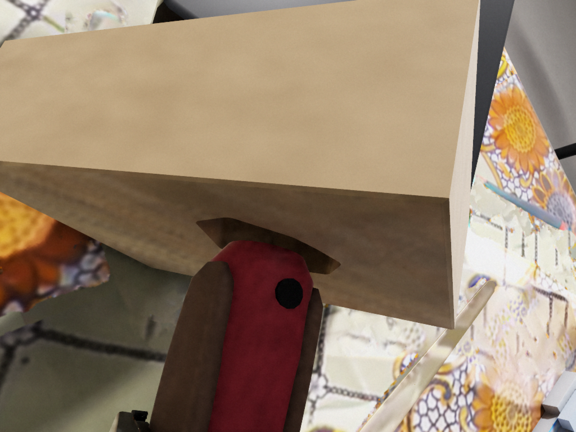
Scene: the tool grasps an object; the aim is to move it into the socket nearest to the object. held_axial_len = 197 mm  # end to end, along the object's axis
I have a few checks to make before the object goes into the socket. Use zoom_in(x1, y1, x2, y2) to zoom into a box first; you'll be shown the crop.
zoom_in(120, 160, 390, 430)
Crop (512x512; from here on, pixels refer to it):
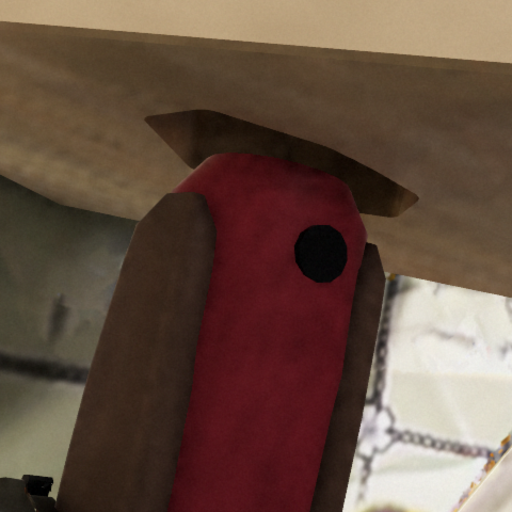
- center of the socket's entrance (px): (278, 169)
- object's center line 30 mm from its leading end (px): (220, 431)
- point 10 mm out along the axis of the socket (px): (255, 245)
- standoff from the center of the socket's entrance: 1.2 mm
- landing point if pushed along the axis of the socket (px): (282, 161)
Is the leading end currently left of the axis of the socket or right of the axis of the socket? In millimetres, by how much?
right, 0.2 mm
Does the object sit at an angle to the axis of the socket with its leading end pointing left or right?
left
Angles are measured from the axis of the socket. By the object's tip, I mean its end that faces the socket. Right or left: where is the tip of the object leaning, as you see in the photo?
left
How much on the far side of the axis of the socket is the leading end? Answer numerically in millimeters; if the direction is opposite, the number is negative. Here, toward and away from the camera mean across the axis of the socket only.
-4.3
